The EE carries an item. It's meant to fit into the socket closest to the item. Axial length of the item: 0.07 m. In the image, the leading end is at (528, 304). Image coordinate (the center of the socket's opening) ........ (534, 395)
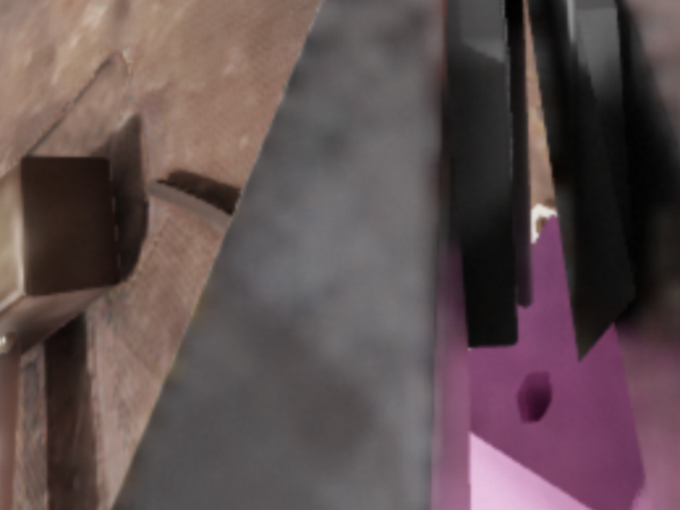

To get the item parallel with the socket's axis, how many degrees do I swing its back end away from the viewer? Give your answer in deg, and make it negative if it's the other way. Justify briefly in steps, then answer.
If it were straight, the item would be seen about 42° from end-on
It's seen about 40° from end-on
Its back end leans 42 - 40 = 2° toward the viewer, so its leading end points away from the viewer
=> 2

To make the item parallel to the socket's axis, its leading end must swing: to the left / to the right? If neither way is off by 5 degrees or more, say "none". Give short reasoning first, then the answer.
Leading end at (528, 304)
30 mm back along its center line: (510, 65)
If it were straight, that would be at (514, 59)
The difference has a component of 4.2 px to the left
At about 9.88 px/mm, that's 4.2 / 9.88 = 0.4 mm
Its back end leans asin(0.4 / 30) = 1° that way, so its leading end points to the right
=> none

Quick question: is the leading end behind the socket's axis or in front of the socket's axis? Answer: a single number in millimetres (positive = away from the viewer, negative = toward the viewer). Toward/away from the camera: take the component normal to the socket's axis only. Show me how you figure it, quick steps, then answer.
Leading end at (528, 304), socket at (534, 395)
Gap along the axis ≈ 10.5 mm
Pushed straight in, it lands at (533, 380)
Its miss has a component of 14.5 px away from the viewer
Scale that way ≈ 9.32 px/mm
Offset = 14.5 / 9.32 = 1.6 mm
=> 1.6

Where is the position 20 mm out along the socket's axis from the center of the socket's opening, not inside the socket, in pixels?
(526, 243)
